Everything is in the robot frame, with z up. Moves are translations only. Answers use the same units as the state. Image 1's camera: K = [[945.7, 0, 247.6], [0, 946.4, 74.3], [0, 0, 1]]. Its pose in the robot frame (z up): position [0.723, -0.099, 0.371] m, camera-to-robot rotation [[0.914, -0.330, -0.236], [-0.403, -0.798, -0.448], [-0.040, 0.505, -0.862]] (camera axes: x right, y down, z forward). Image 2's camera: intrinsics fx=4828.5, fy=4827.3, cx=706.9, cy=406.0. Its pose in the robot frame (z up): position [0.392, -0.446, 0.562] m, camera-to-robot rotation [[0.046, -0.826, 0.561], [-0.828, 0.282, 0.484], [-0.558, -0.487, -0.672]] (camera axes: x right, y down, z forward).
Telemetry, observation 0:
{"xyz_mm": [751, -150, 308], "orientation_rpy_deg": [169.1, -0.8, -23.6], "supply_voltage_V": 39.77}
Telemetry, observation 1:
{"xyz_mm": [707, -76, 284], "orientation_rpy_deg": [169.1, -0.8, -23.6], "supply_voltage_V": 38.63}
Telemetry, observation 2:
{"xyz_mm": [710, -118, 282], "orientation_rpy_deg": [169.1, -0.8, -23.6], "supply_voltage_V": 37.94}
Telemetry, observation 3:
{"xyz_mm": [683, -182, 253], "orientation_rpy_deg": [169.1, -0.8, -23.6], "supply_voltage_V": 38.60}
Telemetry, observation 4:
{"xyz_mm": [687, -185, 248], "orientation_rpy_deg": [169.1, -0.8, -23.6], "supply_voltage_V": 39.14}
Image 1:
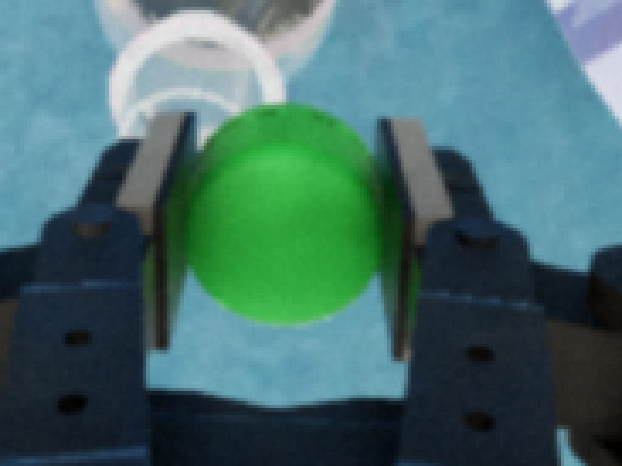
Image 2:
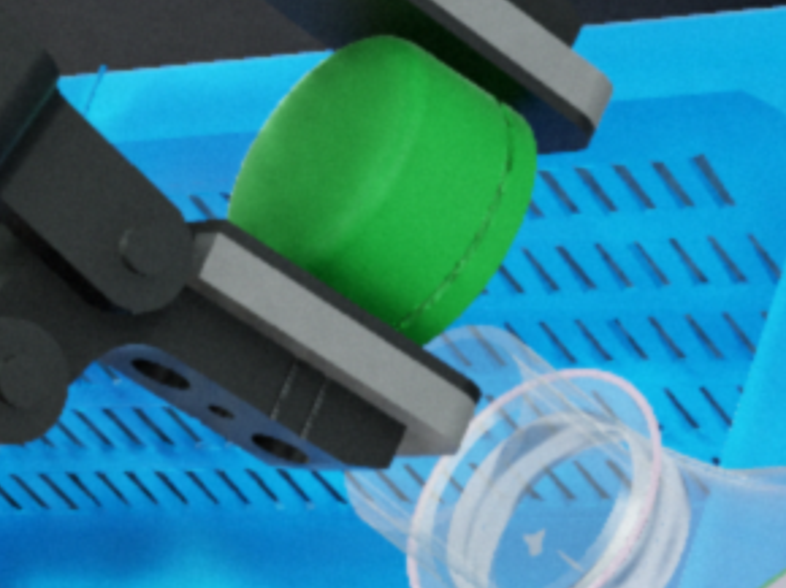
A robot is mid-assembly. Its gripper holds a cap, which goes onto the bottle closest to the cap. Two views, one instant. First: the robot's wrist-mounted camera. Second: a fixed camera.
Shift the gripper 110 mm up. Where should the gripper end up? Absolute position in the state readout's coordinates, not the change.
[687, -185, 358]

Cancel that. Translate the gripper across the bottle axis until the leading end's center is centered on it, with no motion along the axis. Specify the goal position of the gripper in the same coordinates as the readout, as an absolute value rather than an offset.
[672, -179, 248]
